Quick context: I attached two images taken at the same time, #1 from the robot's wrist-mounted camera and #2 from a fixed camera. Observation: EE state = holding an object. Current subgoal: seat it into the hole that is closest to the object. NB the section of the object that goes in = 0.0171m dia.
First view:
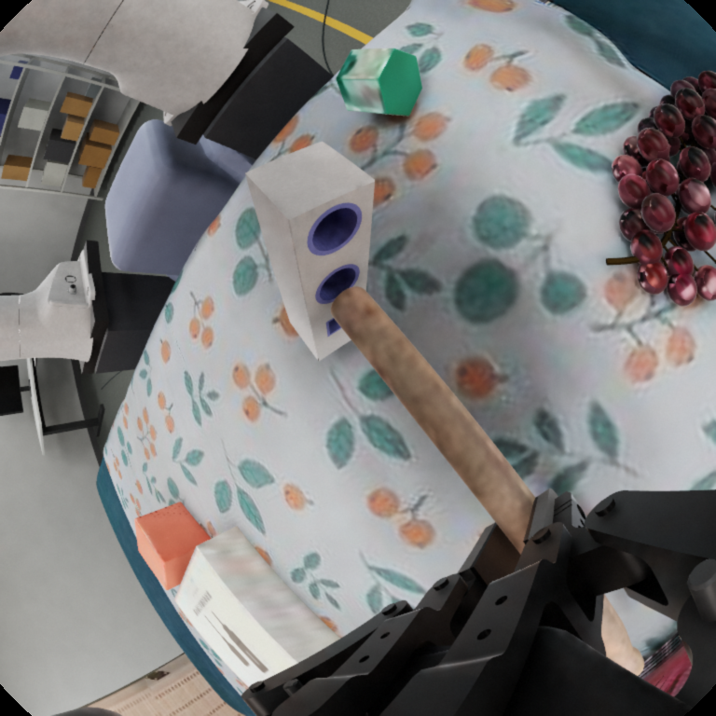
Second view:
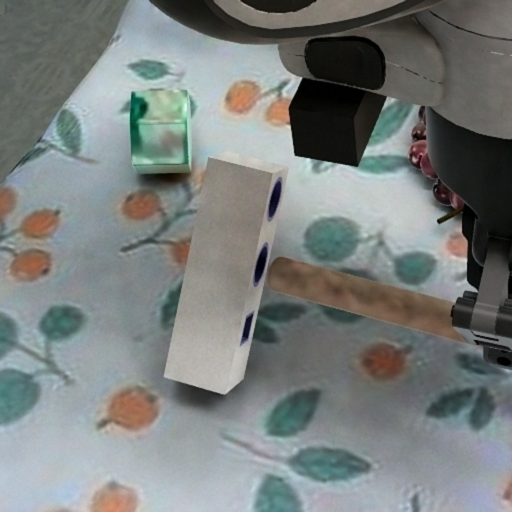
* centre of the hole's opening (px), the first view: [338, 284]
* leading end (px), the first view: [343, 296]
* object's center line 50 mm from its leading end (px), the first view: [421, 390]
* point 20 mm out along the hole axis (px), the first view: [367, 318]
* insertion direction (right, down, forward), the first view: [-0.59, -0.75, 0.29]
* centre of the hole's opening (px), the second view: [260, 264]
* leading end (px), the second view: [269, 271]
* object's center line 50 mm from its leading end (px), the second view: [369, 298]
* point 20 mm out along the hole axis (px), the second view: [300, 275]
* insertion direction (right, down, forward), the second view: [-0.94, -0.25, 0.22]
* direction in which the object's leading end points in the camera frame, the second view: [-0.94, -0.25, 0.22]
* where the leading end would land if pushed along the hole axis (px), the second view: [259, 269]
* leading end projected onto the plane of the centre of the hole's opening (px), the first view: [336, 288]
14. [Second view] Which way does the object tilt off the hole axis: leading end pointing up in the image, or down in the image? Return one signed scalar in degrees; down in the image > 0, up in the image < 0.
0
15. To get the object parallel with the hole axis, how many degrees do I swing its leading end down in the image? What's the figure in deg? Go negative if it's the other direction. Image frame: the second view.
0
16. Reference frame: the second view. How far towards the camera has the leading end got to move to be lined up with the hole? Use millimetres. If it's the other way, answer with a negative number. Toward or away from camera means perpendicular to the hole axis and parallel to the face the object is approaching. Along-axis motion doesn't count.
-0.4
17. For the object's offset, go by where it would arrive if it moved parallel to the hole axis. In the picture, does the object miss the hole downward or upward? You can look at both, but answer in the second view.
It misses downward in the picture.
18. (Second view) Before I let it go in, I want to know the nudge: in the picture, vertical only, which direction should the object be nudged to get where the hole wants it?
Up
